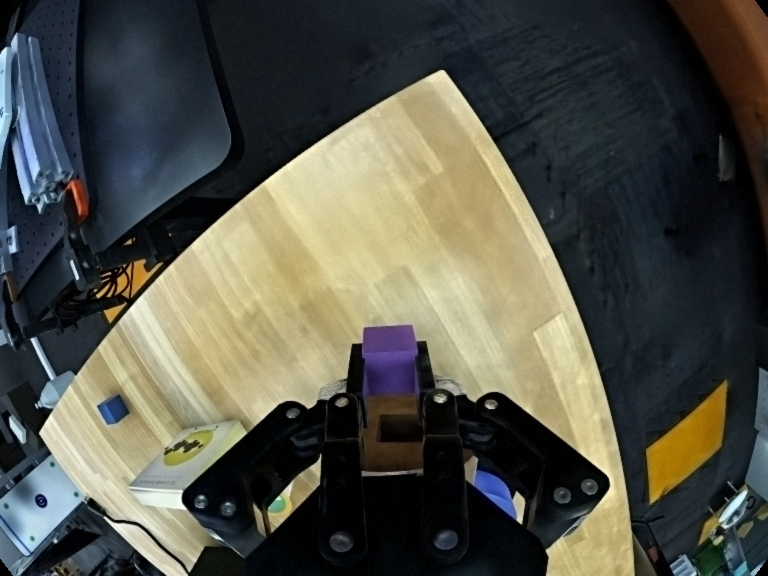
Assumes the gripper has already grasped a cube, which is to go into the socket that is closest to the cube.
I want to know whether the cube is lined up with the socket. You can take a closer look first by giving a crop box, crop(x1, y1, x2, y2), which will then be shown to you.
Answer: crop(280, 270, 490, 480)
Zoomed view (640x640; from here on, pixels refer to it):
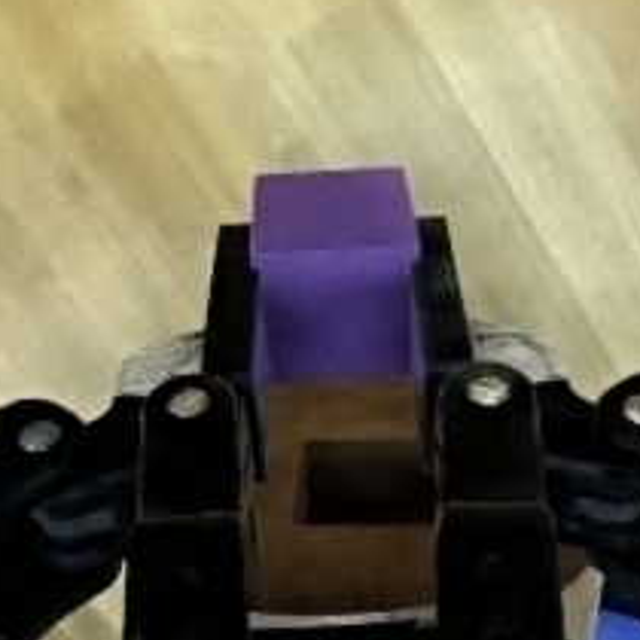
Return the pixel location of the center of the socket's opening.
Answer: (369, 480)
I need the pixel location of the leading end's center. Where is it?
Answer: (338, 333)
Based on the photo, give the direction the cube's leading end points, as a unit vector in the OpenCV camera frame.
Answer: [0.05, 0.93, 0.37]
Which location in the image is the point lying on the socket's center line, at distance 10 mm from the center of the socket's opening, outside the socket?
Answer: (368, 438)
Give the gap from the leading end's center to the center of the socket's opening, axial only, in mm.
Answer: 35.3 mm
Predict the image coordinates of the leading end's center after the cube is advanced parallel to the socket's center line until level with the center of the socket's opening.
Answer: (345, 494)
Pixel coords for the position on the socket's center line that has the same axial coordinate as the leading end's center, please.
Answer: (365, 321)
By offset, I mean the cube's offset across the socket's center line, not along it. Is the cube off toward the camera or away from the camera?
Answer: toward the camera
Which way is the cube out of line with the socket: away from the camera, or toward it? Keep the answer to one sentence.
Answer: It is out of line toward the camera.
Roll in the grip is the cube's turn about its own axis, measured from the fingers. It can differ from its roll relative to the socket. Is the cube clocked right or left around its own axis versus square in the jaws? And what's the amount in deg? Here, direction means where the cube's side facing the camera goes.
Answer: right, 2 degrees
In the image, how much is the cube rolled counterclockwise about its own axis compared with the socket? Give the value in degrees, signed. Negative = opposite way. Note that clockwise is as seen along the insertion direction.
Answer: +5
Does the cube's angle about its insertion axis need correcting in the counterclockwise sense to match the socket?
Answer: No.
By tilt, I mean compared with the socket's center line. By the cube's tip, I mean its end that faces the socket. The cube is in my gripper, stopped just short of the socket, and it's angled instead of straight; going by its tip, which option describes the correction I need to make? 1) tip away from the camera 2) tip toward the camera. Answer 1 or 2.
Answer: 2
